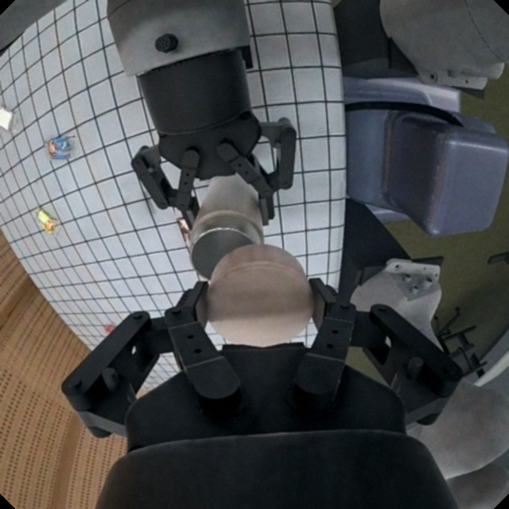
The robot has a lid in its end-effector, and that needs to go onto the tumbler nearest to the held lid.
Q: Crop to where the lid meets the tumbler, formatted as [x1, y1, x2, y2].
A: [120, 150, 390, 420]
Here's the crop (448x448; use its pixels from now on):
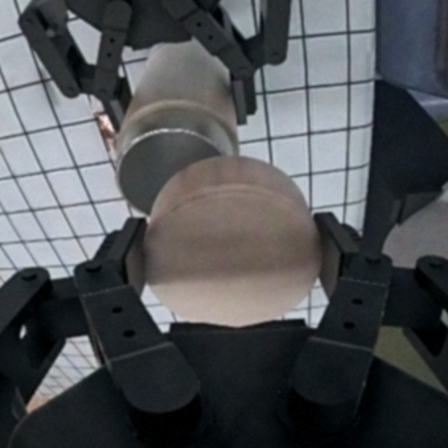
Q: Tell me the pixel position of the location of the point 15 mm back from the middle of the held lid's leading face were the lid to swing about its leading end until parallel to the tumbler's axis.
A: (232, 257)
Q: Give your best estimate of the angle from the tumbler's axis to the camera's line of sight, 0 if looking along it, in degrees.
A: 38
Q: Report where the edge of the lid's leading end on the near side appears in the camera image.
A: (236, 154)
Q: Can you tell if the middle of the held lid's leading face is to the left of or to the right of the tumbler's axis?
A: Right
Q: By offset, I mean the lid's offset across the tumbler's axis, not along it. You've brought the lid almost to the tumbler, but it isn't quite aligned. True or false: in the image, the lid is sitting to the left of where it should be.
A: False
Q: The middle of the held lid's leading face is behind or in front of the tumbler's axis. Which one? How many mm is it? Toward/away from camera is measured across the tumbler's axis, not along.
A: 2.4 mm in front
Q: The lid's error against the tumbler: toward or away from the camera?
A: Toward
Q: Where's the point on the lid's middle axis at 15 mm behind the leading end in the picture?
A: (231, 251)
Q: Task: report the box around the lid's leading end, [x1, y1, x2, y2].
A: [151, 154, 309, 288]
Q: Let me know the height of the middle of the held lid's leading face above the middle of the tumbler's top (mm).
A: 33.1
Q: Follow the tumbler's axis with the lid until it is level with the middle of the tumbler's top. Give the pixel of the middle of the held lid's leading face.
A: (227, 178)
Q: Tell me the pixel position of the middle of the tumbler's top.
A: (174, 181)
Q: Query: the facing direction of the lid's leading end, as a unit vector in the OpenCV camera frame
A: [-0.01, -0.42, 0.91]
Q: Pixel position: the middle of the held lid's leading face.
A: (230, 228)
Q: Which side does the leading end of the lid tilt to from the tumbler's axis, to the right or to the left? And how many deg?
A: 1 deg right
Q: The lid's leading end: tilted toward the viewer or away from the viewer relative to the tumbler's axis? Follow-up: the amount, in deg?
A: 11 deg away
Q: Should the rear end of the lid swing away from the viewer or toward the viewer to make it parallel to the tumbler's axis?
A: Away
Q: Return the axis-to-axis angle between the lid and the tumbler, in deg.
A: 11
